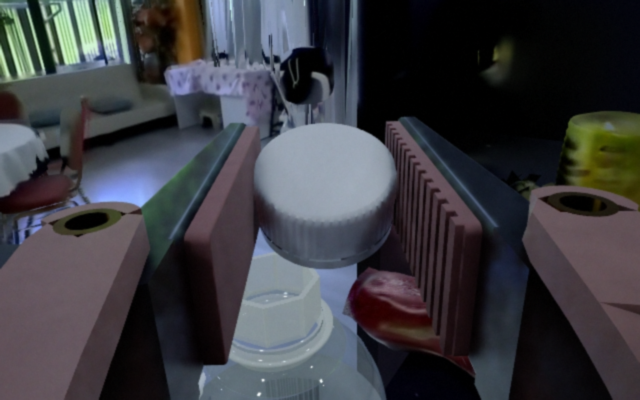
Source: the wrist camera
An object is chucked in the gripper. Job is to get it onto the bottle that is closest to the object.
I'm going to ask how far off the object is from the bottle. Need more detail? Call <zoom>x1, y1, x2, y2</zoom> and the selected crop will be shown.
<zoom>150, 80, 470, 400</zoom>
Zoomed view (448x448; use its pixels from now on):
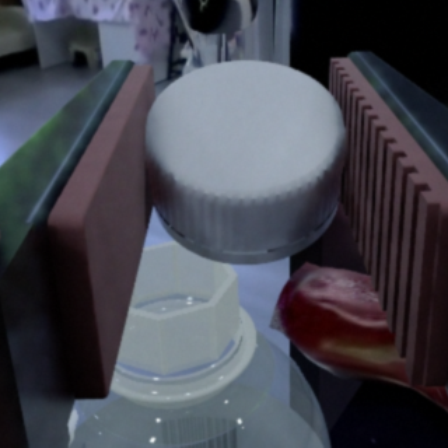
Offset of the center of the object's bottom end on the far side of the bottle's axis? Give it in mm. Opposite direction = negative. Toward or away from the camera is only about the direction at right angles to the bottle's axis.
-4
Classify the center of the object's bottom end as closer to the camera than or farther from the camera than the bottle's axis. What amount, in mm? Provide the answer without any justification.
4 mm closer
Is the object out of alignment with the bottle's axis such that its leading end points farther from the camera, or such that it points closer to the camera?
farther
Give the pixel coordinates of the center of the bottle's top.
[167, 276]
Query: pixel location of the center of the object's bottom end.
[245, 187]
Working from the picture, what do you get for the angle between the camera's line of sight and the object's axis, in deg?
41
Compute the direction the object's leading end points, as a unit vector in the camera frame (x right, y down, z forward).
[0.02, 0.67, 0.74]
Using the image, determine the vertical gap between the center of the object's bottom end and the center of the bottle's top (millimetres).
19
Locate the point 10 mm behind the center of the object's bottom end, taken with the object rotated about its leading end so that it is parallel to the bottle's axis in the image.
[243, 129]
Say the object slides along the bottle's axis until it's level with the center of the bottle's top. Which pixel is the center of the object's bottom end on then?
[248, 283]
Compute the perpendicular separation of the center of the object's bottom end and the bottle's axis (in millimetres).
15
